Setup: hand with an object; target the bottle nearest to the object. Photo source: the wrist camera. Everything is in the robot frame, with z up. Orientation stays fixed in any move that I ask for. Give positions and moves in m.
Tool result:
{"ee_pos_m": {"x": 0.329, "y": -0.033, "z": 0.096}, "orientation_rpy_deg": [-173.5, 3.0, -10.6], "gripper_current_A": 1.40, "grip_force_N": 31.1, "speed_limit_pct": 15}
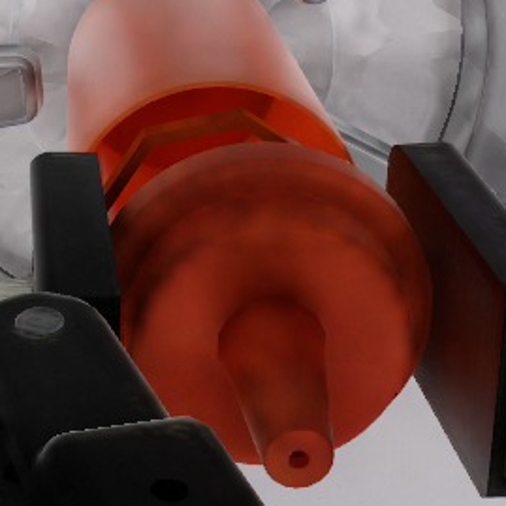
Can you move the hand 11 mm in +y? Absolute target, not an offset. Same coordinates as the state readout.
{"x": 0.329, "y": -0.022, "z": 0.096}
